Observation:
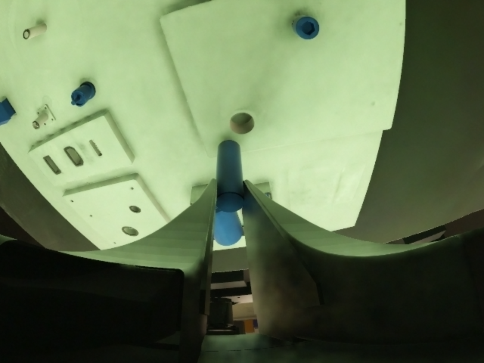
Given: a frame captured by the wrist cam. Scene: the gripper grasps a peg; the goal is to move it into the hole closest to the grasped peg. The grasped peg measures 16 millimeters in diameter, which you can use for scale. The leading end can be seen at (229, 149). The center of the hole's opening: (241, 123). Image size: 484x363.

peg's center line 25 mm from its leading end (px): (229, 172)
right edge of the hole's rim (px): (254, 123)
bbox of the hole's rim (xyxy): [229, 112, 254, 134]
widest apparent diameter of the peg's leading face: 23 px
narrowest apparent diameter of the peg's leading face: 19 px
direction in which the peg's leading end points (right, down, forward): [-0.05, -0.67, 0.74]
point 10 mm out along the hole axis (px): (242, 131)
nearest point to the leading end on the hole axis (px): (242, 128)
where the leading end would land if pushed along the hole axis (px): (228, 144)

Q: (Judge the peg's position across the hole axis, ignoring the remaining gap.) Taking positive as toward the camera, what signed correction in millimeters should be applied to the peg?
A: +16.3 mm

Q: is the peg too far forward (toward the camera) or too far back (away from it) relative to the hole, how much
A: too far back, 16.3 mm

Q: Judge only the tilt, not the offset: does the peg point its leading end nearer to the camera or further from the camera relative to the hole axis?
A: further
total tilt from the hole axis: 3.0 degrees
